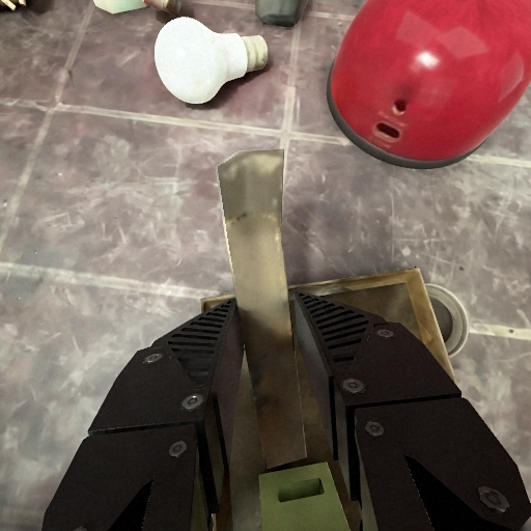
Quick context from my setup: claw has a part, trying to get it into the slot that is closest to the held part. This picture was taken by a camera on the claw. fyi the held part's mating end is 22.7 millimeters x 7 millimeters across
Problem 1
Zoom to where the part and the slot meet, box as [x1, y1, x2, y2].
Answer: [190, 281, 440, 531]
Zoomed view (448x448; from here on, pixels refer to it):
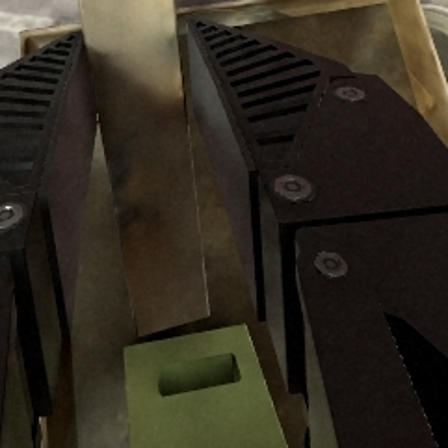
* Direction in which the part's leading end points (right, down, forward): [0.13, 0.98, 0.18]
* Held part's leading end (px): (171, 319)

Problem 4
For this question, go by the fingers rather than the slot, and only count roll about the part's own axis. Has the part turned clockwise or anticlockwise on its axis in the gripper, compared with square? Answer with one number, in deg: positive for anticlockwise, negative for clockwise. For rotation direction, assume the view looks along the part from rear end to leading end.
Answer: 7

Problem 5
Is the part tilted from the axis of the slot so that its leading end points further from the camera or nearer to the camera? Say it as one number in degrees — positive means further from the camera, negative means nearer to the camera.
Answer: 0
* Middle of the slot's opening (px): (198, 373)

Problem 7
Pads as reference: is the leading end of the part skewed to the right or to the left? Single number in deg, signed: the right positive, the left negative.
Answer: 1
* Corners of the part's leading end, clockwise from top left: (133, 318), (204, 300), (211, 321), (137, 339)

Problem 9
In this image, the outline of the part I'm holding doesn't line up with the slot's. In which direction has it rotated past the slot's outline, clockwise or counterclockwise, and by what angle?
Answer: Counterclockwise, 4°.
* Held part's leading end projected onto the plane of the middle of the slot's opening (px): (179, 374)
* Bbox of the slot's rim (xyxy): [155, 351, 242, 397]
